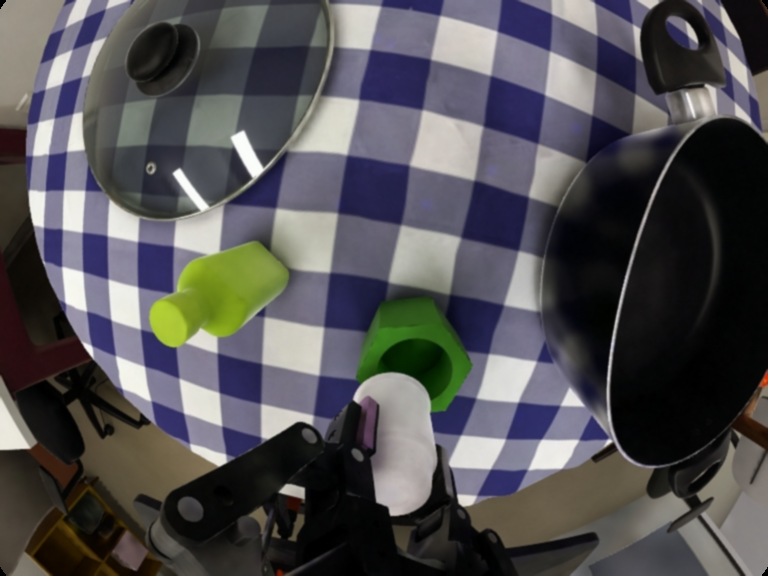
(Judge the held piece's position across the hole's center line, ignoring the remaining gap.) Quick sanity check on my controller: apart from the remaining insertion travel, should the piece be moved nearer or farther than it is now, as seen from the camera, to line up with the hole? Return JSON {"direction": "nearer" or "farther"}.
{"direction": "nearer"}

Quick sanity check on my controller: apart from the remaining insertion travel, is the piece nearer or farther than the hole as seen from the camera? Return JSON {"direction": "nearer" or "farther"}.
{"direction": "farther"}

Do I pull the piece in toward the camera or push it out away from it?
Pull it in toward the camera, 13 mm.

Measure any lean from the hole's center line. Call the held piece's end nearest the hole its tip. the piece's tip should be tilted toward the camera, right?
yes

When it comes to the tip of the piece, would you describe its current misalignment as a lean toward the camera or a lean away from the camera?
Away

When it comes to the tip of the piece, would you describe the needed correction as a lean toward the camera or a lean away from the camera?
Toward

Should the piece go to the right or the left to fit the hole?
It should go to the right.

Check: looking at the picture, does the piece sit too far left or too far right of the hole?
Too far left
